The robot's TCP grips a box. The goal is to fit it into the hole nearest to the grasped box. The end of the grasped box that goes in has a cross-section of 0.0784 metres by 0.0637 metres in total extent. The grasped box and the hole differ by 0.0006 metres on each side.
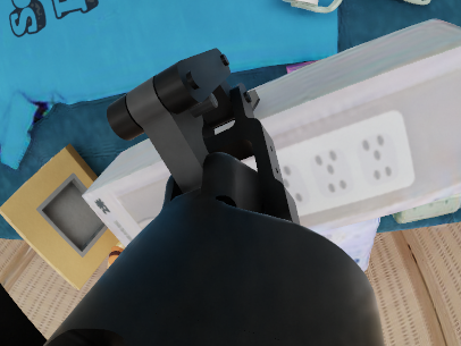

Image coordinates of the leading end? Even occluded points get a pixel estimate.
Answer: [129, 207]
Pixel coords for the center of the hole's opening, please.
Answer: [77, 215]
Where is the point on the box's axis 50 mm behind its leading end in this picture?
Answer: [173, 193]
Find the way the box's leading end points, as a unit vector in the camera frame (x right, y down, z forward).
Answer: [-0.78, 0.27, 0.56]
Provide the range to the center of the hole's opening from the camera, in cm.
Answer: 41.9 cm
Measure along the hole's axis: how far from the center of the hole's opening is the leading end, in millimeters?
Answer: Unclear from this far: about 148 to 191 mm. A closer look would settle it.
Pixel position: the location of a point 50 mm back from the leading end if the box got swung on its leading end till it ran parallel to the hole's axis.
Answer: [164, 201]
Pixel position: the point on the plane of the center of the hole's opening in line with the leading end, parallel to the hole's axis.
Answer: [67, 217]
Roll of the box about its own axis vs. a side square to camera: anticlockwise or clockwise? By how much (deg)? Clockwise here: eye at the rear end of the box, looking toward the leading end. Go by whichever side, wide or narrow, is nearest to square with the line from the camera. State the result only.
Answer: Anticlockwise, 28.2°
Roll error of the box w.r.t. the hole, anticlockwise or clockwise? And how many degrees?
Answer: Clockwise, 0.7°
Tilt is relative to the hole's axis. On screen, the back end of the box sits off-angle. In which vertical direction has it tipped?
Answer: Up
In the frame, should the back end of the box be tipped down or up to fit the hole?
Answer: down
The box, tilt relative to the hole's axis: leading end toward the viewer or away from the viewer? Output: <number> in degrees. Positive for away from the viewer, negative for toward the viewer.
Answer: -13.5
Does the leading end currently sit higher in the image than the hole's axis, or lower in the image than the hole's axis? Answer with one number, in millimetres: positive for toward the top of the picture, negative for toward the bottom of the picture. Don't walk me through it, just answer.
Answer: -1
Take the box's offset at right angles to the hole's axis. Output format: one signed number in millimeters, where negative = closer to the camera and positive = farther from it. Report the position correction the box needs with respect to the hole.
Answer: 14
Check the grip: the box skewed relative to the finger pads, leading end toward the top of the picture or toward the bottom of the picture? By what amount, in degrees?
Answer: Up, 0.7°
